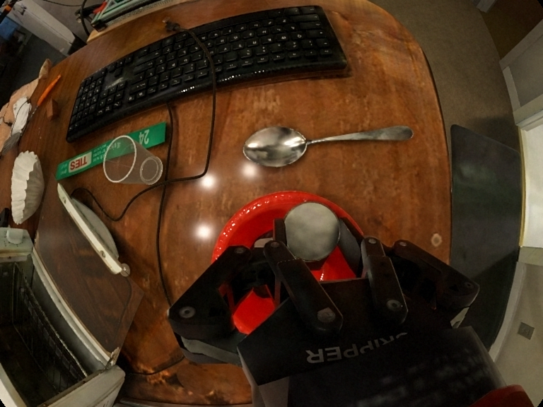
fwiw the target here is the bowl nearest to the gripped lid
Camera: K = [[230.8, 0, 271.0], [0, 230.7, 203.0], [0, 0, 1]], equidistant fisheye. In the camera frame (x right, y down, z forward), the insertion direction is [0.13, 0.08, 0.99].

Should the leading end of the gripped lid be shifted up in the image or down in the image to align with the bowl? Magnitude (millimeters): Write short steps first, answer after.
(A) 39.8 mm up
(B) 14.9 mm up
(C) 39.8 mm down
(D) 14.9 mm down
Leading end at (309, 232), bowl at (291, 278)
Gap along the axis ≈ 16.2 mm
Pushed straight in, it lands at (308, 231)
Its miss has a component of 47.0 px up in the image
Scale that way ≈ 1.18 px/mm
Offset = 47.0 / 1.18 = 39.8 mm
=> C
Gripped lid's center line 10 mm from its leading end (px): (311, 230)
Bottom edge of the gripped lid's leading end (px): (310, 262)
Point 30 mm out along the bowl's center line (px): (290, 287)
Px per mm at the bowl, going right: 1.2
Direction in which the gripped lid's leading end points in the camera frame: [-0.01, 0.22, 0.98]
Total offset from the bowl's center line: 42.1 mm
